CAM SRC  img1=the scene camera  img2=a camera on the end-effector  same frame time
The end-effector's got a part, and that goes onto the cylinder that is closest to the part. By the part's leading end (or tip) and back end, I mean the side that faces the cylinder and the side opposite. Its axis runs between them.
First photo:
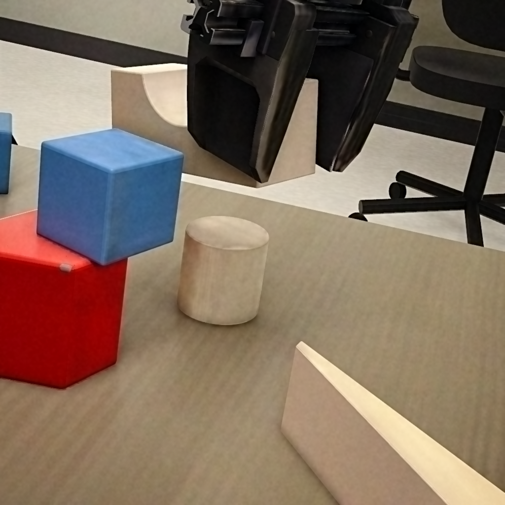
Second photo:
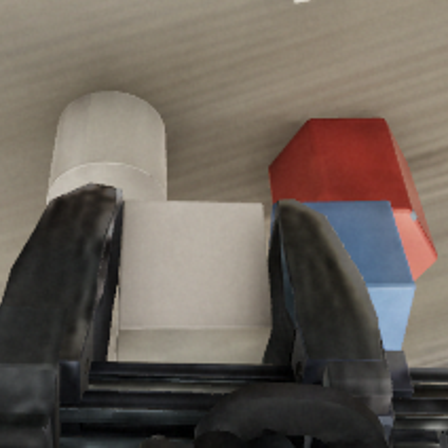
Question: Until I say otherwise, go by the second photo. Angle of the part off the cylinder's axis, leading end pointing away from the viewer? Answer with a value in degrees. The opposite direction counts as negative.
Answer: -10
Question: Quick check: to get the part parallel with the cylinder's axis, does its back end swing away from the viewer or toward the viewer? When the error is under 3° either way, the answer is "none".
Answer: Toward
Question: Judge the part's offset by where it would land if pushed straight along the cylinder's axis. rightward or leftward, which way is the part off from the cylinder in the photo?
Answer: rightward
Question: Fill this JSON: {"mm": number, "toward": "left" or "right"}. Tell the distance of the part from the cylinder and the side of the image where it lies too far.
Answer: {"mm": 18, "toward": "right"}
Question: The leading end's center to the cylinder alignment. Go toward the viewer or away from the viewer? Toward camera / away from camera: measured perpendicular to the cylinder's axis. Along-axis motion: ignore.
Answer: Away
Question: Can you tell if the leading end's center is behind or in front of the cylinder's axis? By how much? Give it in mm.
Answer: 3 mm in front
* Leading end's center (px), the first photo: (211, 165)
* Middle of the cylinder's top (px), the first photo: (227, 231)
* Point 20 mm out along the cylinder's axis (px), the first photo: (235, 177)
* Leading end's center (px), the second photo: (182, 280)
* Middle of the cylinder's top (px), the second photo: (107, 205)
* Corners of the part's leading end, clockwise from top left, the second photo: (123, 198), (263, 202), (228, 343), (115, 344)
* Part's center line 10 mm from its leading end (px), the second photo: (182, 319)
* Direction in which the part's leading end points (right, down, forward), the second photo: [-0.10, -0.74, 0.67]
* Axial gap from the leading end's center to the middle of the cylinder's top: 28 mm
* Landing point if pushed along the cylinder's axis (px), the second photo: (180, 196)
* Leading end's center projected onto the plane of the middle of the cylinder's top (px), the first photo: (200, 246)
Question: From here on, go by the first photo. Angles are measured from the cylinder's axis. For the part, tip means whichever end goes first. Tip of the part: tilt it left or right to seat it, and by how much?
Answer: Left by 8°
